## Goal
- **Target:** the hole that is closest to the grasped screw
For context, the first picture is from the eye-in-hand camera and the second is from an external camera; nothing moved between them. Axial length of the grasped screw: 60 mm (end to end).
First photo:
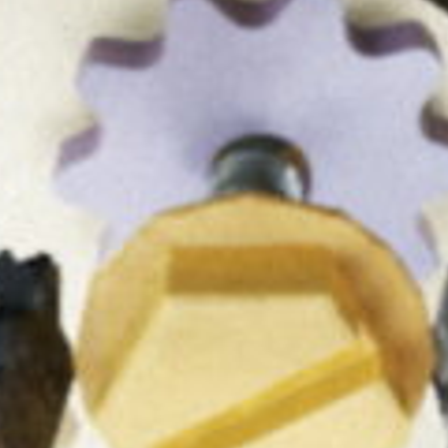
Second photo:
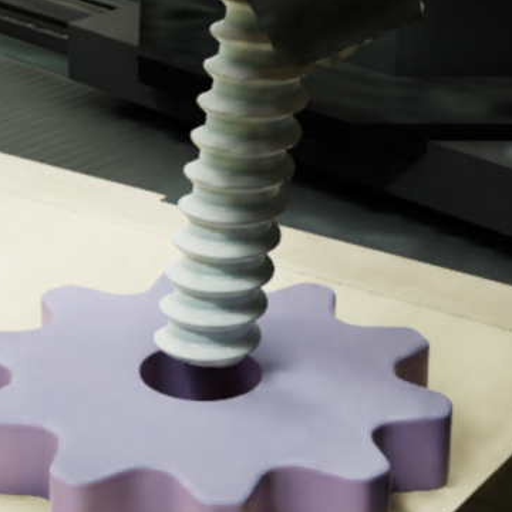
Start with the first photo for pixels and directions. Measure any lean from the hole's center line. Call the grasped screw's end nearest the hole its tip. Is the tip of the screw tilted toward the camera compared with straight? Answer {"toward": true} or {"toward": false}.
{"toward": false}
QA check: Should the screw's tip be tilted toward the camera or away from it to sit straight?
The tip should be tilted 10° toward the camera.
